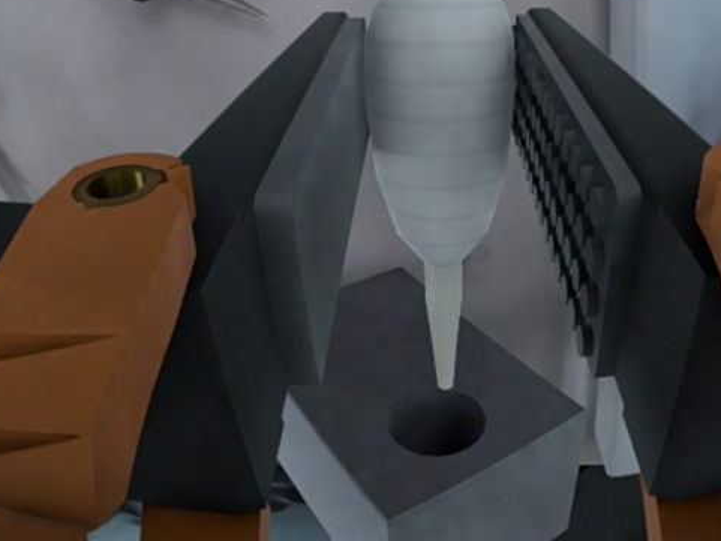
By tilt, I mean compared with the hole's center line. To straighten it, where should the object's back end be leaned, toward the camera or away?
It should be leaned toward the camera.
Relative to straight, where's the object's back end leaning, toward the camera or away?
It's leaning away from the camera.
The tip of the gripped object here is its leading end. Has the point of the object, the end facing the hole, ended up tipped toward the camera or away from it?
Toward the camera
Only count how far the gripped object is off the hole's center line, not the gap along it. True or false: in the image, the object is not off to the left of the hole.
True
